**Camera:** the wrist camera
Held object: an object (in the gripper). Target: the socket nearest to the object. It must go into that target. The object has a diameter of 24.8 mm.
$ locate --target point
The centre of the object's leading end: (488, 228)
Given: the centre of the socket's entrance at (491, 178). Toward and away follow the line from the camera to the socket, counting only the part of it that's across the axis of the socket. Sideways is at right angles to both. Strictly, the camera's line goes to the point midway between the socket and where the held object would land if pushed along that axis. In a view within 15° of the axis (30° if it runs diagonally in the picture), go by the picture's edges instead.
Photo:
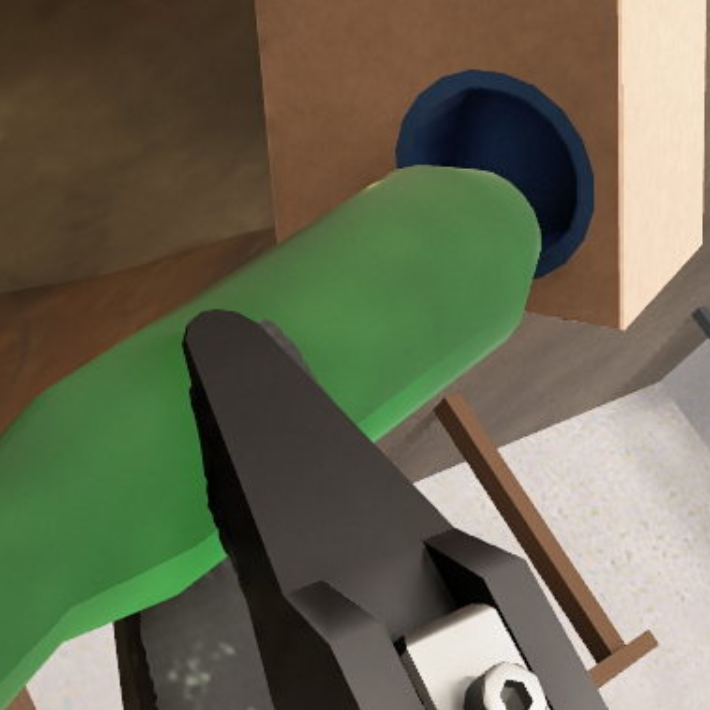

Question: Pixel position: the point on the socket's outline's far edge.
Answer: (429, 222)
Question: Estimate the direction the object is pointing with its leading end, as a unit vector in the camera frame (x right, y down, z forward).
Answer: [0.56, -0.32, 0.76]
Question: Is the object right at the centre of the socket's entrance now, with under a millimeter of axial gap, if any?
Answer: no
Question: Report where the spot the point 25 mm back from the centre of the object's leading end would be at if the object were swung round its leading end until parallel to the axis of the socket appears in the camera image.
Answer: (387, 303)
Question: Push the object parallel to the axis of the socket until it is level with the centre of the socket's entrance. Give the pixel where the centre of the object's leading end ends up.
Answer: (533, 194)
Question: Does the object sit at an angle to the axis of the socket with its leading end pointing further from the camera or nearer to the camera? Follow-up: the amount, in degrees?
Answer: 6° nearer
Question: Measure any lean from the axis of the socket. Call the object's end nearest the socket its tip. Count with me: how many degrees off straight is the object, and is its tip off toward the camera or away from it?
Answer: 6 degrees, toward the camera.
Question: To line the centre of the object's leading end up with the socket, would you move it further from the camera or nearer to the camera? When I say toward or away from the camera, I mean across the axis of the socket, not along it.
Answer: further
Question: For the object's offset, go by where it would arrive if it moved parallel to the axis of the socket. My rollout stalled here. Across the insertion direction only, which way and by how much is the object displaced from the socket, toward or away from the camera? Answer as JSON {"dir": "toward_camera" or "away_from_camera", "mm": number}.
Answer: {"dir": "toward_camera", "mm": 4}
